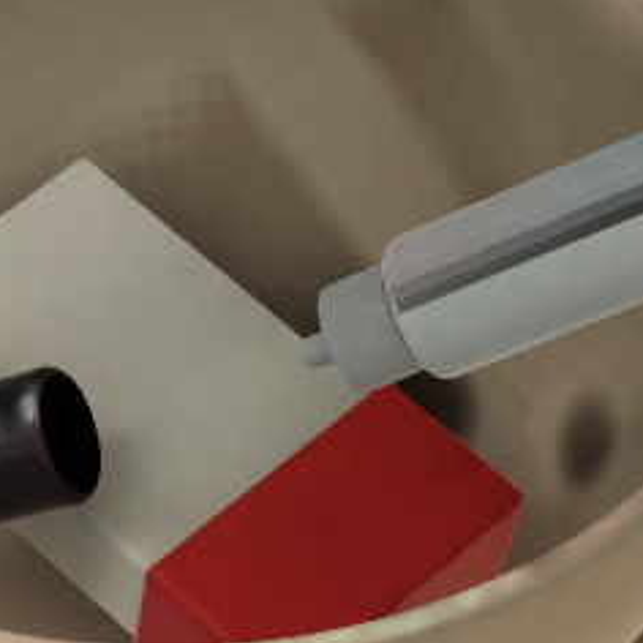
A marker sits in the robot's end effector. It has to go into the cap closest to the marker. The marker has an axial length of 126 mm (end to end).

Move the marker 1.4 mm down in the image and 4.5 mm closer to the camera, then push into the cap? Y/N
No. Swing the marker's rear end 7° down in the image, pivoting on its leading end. Then make that move, and slide it straight in.
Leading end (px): [301, 358]
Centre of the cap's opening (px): [70, 433]
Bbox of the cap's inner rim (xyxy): [41, 373, 99, 493]
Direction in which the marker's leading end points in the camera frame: [-0.79, 0.32, 0.52]
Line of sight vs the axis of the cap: 66°
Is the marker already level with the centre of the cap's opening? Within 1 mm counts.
No
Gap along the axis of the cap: 24.8 mm
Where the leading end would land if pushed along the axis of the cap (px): [84, 416]
